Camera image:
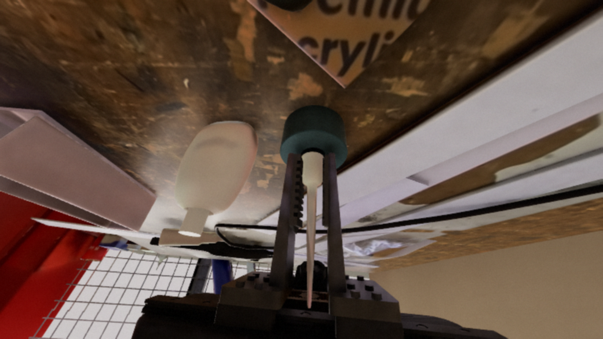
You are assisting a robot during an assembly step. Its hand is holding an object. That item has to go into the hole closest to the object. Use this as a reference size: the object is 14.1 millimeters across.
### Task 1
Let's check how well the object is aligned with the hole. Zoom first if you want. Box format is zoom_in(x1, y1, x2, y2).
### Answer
zoom_in(260, 110, 400, 250)
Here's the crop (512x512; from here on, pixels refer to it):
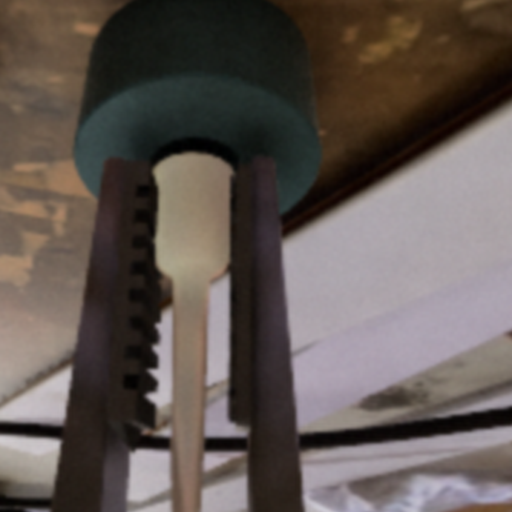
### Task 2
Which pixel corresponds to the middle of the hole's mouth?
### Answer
(195, 168)
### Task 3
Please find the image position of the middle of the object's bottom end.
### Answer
(193, 175)
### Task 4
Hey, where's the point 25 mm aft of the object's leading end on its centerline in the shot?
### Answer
(190, 307)
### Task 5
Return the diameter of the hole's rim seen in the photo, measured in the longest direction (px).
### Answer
91
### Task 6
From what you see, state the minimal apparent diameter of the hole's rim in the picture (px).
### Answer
58
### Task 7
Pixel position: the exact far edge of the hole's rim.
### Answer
(194, 196)
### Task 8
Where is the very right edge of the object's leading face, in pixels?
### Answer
(233, 176)
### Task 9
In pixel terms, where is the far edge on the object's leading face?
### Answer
(192, 195)
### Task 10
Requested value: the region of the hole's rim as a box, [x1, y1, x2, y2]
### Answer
[149, 137, 240, 195]
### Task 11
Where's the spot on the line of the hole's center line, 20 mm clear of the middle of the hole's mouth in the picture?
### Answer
(191, 262)
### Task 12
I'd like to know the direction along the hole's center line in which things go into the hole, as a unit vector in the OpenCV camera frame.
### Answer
[0.06, -0.81, 0.58]
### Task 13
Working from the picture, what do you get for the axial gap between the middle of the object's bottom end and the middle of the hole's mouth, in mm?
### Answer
1.9
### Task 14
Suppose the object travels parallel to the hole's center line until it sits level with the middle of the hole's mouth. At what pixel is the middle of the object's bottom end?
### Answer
(193, 167)
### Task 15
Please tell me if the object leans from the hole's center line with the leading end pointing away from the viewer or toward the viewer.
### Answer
Toward
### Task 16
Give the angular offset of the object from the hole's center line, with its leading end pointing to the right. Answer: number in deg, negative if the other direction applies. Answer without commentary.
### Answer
-1
